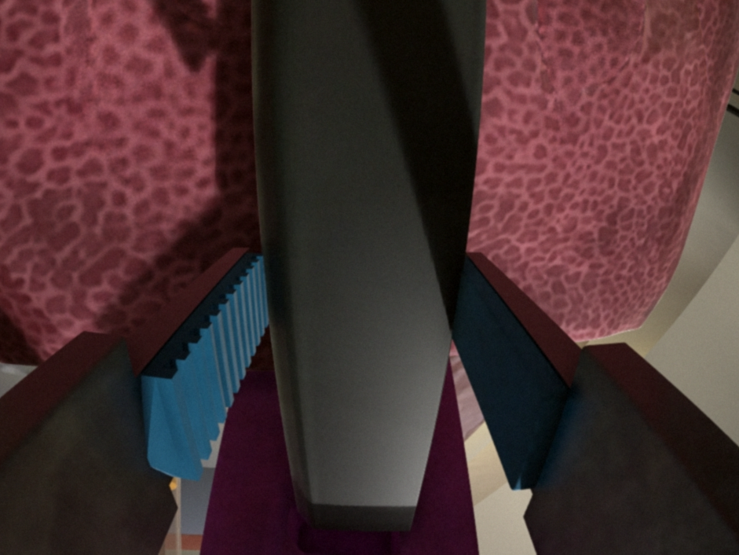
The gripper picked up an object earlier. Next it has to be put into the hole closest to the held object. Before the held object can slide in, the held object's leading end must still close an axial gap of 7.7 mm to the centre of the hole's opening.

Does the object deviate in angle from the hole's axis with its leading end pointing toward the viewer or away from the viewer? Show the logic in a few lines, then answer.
Leading end at [353, 504]
50 mm back along its center line: [355, 416]
If it were straight, that would be at [354, 450]
The difference has a component of 35.4 px away from the viewer
At about 3.2 px/mm, that's 35.4 / 3.2 = 11.1 mm
Its tail end leans asin(11.1 / 50) = 13° that way, so its leading end points toward the viewer
So: toward
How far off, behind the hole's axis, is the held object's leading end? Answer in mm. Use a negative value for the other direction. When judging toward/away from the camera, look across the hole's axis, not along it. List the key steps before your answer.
Leading end at [353, 504], hole at [343, 524]
Gap along the axis ≈ 7.7 mm
Pushed straight in, it lands at [353, 510]
Its miss has a component of 13.9 px away from the viewer
Scale that way ≈ 2.41 px/mm
Offset = 13.9 / 2.41 = 5.8 mm
So: 5.8
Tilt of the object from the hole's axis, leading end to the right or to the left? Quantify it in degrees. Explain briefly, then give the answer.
Leading end at [353, 504]
50 mm back along its center line: [355, 416]
If it were straight, that would be at [354, 450]
The difference has a component of 1.1 px to the right
At about 3.71 px/mm, that's 1.1 / 3.71 = 0.3 mm
Its tail end leans asin(0.3 / 50) = 0° that way
So: 0°
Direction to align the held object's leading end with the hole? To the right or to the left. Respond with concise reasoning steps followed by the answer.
Leading end at [353, 504], hole at [343, 524]
Gap along the axis ≈ 7.7 mm
Pushed straight in, it lands at [353, 510]
Its miss has a component of 10.0 px to the right
Scale that way ≈ 2.68 px/mm
Offset = 10.0 / 2.68 = 3.7 mm
So: left
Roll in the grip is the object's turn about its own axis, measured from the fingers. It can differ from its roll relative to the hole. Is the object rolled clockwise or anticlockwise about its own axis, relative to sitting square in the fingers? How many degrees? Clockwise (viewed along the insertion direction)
0°
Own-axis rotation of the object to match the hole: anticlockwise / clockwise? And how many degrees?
1° anticlockwise
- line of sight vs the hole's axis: 14°
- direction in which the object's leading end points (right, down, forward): [-0.02, 0.90, 0.43]
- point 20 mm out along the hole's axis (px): [342, 509]
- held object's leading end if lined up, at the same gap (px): [343, 519]
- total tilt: 13°
